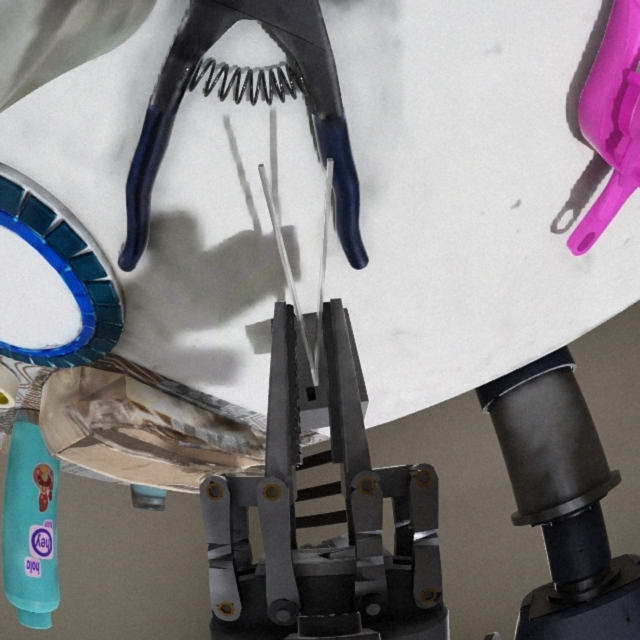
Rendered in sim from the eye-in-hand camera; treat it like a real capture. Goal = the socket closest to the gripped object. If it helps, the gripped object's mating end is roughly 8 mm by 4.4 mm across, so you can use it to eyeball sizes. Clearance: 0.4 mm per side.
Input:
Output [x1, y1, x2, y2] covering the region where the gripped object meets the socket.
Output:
[250, 320, 350, 420]
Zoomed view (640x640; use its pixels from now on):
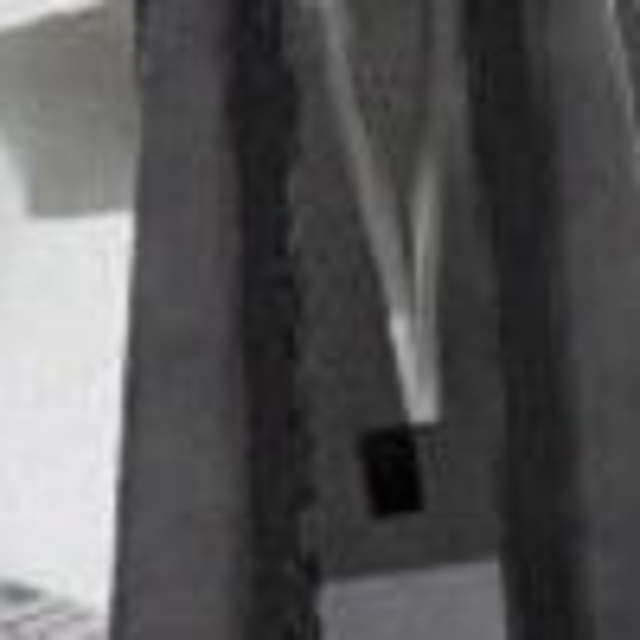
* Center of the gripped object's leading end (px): (422, 391)
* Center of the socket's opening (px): (389, 471)
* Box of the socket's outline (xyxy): [355, 424, 424, 519]
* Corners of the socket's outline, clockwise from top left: (355, 432), (411, 424), (424, 511), (367, 519)
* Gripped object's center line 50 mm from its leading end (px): (392, 99)
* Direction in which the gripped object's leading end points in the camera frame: [0.03, 0.58, 0.81]
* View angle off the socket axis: 22.5°
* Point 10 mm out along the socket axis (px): (381, 429)
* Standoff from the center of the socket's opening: 3 mm
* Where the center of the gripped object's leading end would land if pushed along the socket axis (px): (423, 406)
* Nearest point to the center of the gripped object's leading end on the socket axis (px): (387, 457)
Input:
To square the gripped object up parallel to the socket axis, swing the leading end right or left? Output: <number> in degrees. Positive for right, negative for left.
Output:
0.8
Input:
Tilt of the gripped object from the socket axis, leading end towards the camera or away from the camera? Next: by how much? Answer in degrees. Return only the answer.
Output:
Towards, 0.5°
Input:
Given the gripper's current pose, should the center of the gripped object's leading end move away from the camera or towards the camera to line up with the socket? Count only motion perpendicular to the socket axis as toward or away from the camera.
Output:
Towards
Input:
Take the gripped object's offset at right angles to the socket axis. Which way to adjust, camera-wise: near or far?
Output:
Near.
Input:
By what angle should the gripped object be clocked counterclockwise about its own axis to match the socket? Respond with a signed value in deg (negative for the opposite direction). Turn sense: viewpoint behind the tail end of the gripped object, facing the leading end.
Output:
3.8
